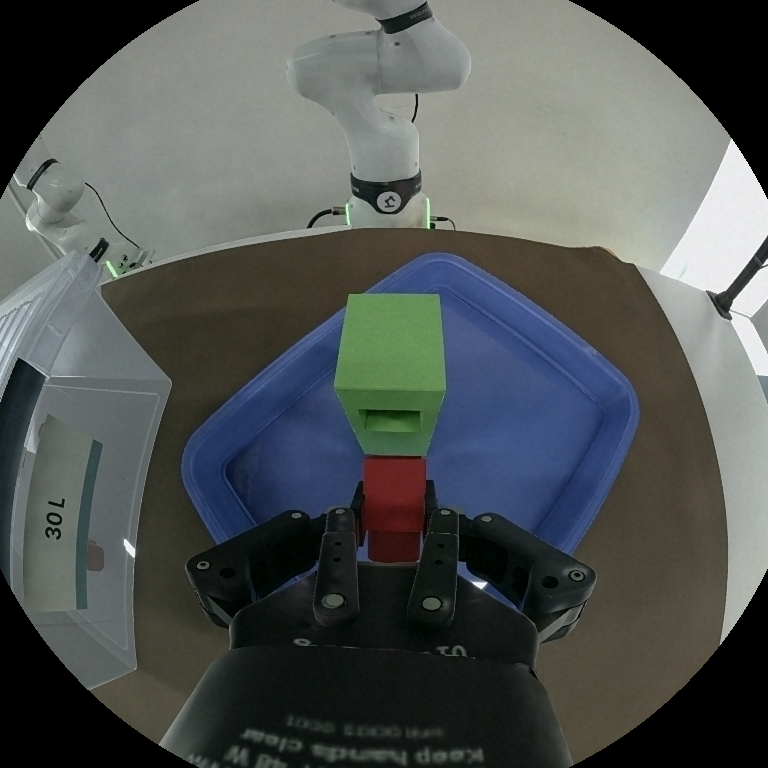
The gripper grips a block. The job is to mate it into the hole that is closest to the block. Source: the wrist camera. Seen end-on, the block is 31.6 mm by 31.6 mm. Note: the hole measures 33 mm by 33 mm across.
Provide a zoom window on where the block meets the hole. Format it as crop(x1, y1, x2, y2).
crop(240, 330, 500, 590)
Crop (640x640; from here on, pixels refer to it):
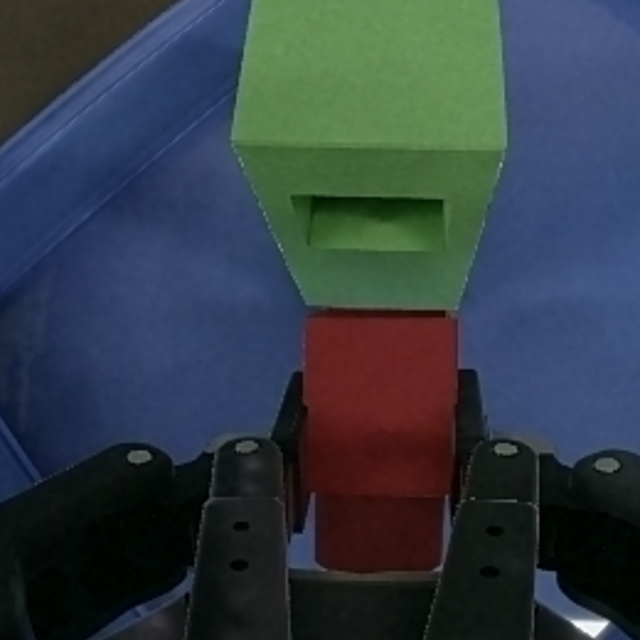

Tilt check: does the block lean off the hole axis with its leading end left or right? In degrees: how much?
1.5° left

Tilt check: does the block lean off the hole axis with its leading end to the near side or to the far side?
near side

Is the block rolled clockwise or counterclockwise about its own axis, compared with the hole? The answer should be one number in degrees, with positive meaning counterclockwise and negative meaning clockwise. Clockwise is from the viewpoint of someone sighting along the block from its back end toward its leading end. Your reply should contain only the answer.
1.3

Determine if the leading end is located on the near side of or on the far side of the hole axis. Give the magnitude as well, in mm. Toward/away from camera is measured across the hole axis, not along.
9.5 mm to the far side

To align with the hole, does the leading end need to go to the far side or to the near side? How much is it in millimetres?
9.5 mm to the near side

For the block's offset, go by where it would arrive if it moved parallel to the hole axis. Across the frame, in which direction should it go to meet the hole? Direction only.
left

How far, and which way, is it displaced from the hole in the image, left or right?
3.3 mm right

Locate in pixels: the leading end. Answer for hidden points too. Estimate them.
x=384, y=313

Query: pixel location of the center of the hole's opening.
x=373, y=226

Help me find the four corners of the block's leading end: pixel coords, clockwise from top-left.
x=303, y=315, x=323, y=307, x=452, y=309, x=459, y=318

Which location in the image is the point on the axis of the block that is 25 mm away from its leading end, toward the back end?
x=382, y=421

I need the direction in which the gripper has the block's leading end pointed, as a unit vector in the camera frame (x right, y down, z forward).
[0.02, -0.98, 0.18]

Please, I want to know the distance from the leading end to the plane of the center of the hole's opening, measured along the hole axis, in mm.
17.2

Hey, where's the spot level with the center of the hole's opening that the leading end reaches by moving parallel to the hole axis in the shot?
x=387, y=240
